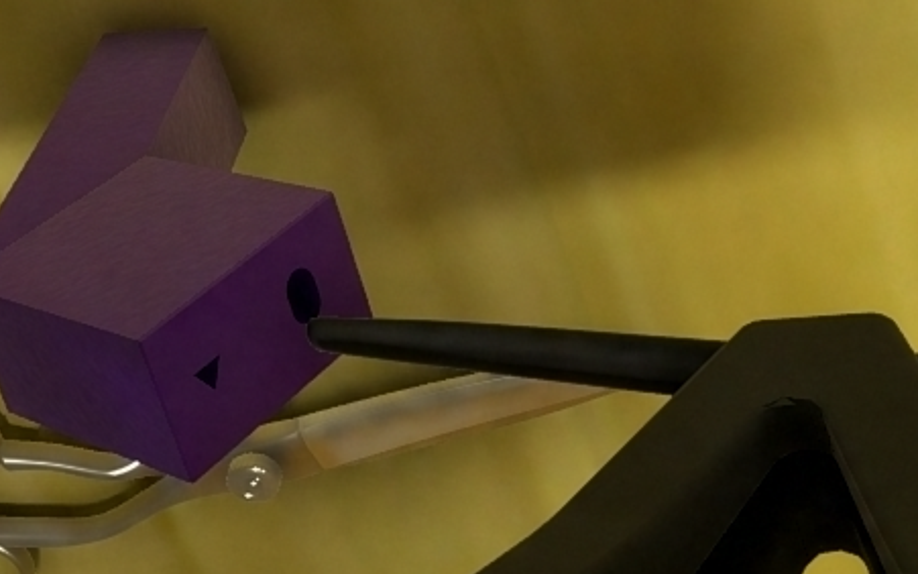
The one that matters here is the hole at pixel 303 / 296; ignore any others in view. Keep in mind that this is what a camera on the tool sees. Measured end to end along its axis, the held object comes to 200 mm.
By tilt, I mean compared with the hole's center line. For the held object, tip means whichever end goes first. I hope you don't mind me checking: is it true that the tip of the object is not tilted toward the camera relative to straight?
No
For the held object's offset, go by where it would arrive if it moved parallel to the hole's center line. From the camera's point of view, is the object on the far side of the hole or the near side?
The near side
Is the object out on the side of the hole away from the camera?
No
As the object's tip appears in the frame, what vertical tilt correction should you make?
Tip tilted up
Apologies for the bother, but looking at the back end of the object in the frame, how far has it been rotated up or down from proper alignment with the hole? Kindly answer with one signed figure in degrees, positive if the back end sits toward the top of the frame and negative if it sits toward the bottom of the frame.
+8°
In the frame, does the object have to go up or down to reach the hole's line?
It has to go up in the frame.
